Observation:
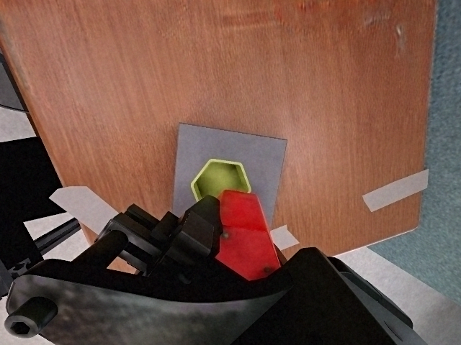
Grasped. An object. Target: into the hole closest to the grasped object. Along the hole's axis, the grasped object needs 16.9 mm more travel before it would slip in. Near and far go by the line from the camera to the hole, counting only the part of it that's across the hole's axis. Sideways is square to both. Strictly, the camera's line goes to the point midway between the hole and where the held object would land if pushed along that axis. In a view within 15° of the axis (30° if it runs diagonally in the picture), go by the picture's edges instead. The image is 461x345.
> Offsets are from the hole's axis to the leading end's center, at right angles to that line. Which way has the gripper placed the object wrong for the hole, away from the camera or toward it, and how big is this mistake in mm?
Away from the camera, 18 mm.
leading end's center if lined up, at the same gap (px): [224, 194]
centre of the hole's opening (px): [221, 188]
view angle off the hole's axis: 17 deg
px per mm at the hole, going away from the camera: 1.2
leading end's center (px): [234, 216]
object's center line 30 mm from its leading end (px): [234, 248]
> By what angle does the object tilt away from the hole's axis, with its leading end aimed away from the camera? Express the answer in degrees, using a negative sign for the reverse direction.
-1
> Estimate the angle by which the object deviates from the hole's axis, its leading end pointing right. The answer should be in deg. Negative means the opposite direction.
14
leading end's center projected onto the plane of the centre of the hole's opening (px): [230, 206]
